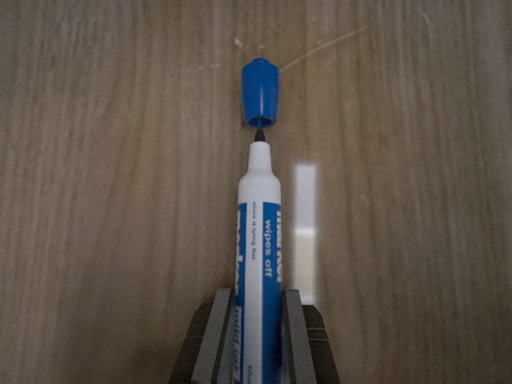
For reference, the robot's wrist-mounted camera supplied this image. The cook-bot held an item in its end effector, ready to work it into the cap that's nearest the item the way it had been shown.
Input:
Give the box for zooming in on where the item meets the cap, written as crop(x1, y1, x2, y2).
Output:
crop(190, 100, 290, 200)
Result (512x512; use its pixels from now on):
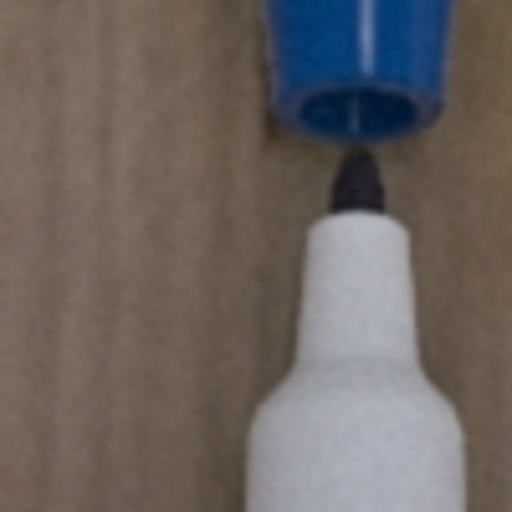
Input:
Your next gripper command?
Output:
Tilt the item's back end 7° farther from the camera, pivoting on its leading end. Then push it straight in.
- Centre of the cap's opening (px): (358, 113)
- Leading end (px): (352, 146)
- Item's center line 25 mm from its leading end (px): (349, 413)
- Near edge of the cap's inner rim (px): (358, 89)
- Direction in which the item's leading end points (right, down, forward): [0.01, -0.97, 0.24]
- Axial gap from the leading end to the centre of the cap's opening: 2.3 mm
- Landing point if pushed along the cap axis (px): (352, 121)
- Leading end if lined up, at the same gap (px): (358, 138)
